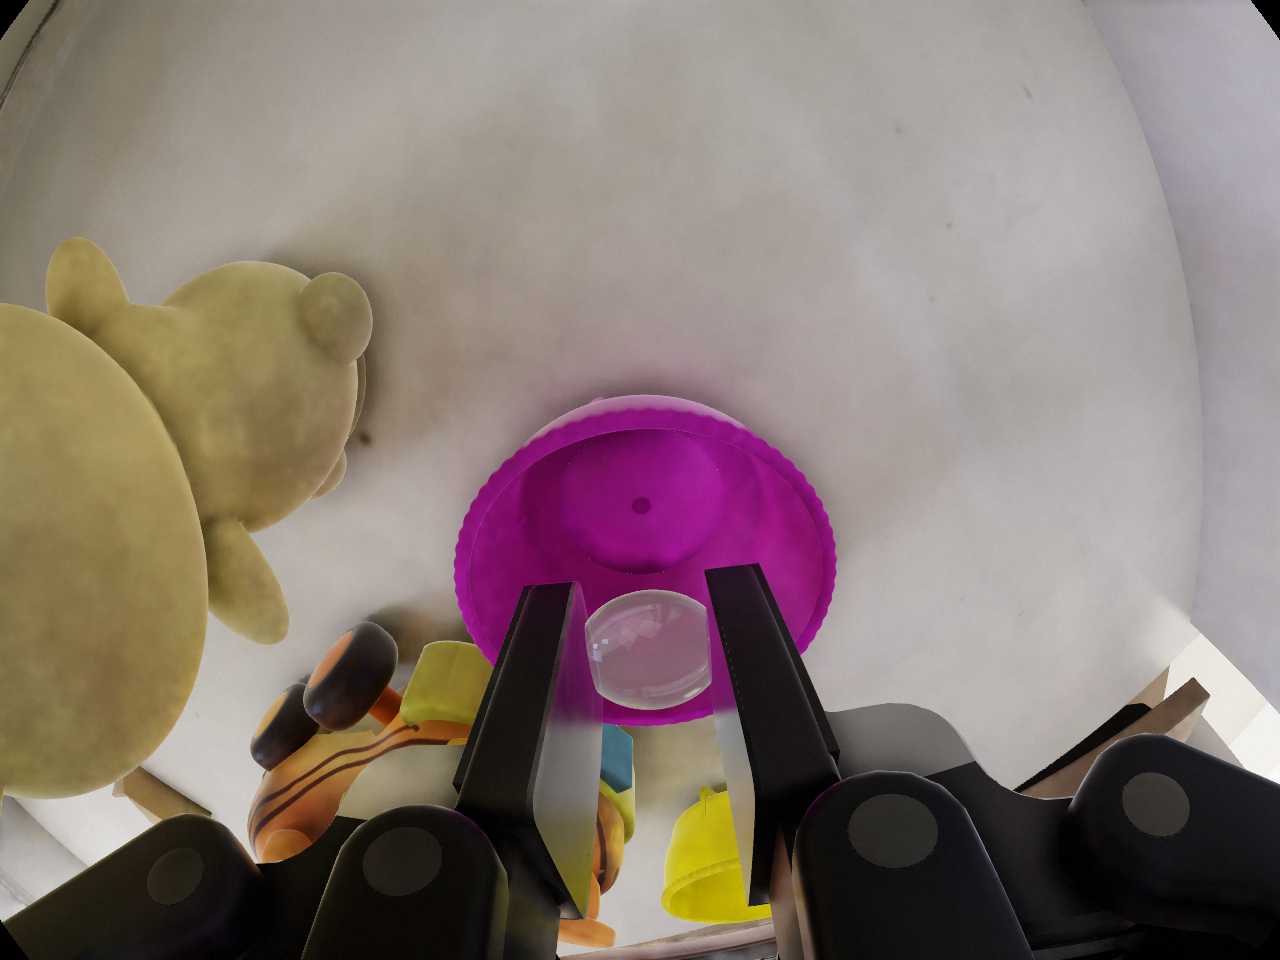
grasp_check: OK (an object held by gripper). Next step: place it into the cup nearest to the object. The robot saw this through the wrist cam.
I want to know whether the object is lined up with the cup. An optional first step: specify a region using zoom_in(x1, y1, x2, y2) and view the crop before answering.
zoom_in(260, 210, 910, 860)
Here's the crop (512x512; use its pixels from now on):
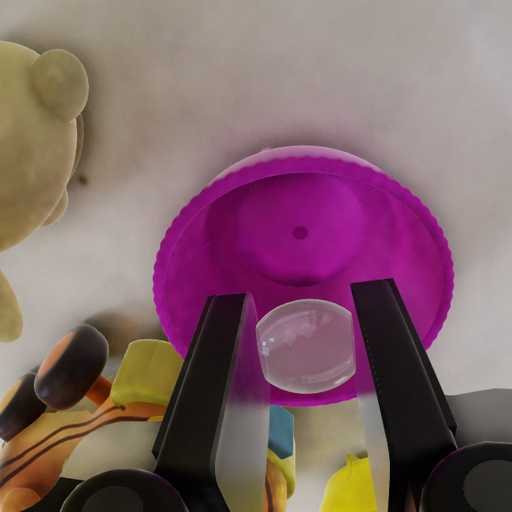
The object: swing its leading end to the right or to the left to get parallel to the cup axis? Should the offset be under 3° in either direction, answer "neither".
neither
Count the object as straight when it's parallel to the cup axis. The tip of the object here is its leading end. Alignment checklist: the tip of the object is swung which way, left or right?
right
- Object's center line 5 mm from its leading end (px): [308, 357]
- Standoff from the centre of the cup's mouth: 8 mm
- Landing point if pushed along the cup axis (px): [305, 311]
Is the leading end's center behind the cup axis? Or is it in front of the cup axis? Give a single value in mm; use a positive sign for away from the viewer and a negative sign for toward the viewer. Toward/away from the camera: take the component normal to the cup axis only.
0
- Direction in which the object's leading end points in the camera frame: [0.00, -0.35, 0.94]
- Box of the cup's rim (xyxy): [164, 173, 443, 402]
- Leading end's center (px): [308, 339]
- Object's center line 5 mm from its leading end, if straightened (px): [309, 359]
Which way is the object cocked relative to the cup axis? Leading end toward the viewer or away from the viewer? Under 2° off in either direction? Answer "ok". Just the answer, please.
Away
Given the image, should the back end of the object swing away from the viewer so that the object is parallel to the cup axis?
Yes
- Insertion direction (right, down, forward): [-0.03, -0.41, 0.91]
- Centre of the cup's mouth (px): [305, 309]
